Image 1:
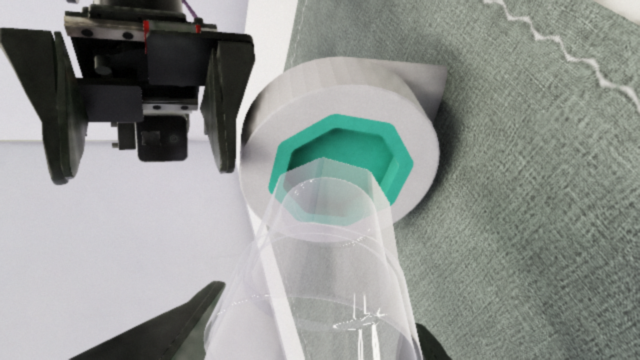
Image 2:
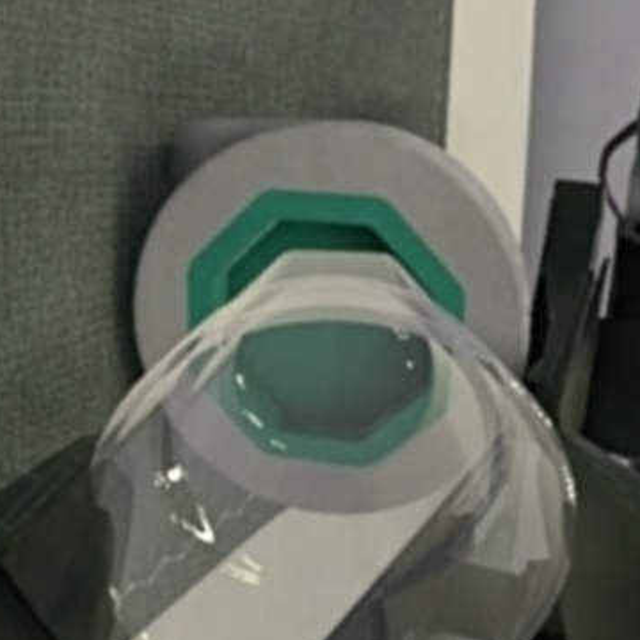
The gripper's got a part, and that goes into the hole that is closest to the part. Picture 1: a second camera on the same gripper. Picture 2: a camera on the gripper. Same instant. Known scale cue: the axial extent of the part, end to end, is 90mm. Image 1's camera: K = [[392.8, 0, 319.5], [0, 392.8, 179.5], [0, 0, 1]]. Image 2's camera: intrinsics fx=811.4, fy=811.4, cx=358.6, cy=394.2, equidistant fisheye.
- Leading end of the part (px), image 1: (329, 206)
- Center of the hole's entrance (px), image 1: (341, 176)
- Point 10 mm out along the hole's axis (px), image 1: (343, 187)
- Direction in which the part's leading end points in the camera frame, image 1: [0.10, -0.61, 0.79]
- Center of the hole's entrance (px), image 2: (319, 334)
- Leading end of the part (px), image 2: (334, 366)
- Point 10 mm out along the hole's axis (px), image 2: (310, 344)
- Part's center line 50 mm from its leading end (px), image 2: (332, 447)
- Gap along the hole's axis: 27 mm
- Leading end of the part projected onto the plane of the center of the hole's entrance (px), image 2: (355, 336)
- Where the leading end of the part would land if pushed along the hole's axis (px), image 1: (323, 175)
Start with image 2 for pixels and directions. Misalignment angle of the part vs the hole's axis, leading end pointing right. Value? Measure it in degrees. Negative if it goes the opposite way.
-13
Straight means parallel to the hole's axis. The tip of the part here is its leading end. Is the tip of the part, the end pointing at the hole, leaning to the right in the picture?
No
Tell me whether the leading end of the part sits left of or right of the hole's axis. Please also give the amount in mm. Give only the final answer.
Right, 11 mm
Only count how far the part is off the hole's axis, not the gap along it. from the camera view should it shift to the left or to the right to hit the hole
to the left
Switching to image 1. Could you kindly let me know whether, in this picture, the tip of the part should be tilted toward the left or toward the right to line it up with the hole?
The tip should be tilted toward the left.
